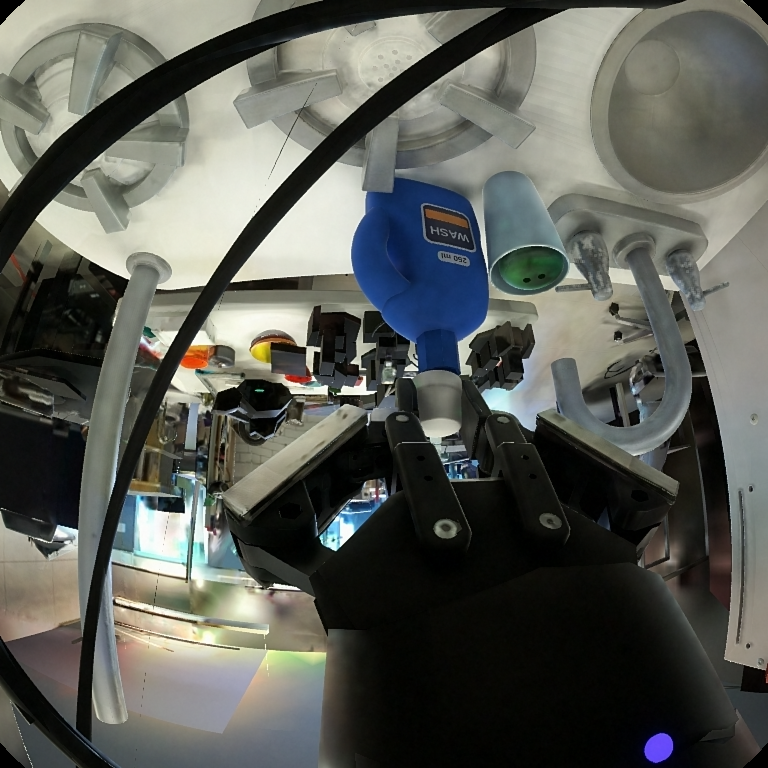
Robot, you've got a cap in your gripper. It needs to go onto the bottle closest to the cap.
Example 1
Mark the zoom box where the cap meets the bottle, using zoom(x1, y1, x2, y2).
zoom(390, 350, 490, 450)
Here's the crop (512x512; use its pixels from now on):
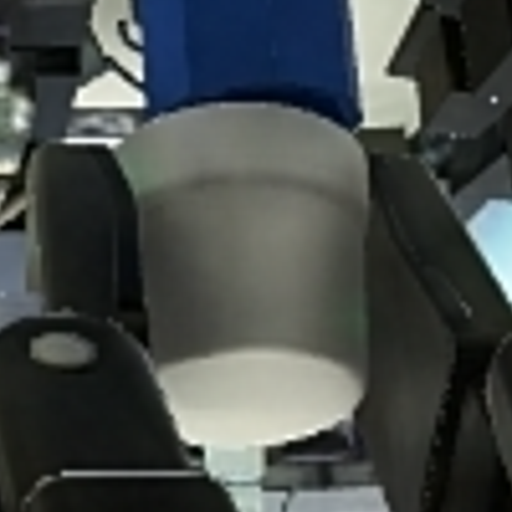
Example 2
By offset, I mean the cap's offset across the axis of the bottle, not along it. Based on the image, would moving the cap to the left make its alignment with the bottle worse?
Yes
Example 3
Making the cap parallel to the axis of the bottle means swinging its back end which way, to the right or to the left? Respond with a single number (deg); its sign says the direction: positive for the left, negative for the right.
0
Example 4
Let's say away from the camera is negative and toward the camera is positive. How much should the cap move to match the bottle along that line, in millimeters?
+4 mm
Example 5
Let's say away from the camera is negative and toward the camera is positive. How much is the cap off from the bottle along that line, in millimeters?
-4 mm
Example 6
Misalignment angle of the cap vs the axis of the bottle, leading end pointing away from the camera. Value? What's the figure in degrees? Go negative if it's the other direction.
12
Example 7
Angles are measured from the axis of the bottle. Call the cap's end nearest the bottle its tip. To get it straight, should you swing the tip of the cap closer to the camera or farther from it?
closer
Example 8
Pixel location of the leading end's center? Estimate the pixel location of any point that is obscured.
(232, 176)
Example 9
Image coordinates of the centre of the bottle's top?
(256, 124)
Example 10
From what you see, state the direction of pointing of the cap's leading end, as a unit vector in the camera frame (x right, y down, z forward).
[0.02, -0.85, 0.53]
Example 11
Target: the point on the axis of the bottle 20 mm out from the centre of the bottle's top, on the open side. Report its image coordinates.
(272, 336)
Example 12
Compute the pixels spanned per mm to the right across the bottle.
10.9
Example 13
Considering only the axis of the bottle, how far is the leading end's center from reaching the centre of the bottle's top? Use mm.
3 mm
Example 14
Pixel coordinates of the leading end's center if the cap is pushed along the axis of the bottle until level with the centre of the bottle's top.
(229, 142)
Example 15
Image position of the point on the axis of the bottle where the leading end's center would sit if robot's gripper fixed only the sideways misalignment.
(258, 159)
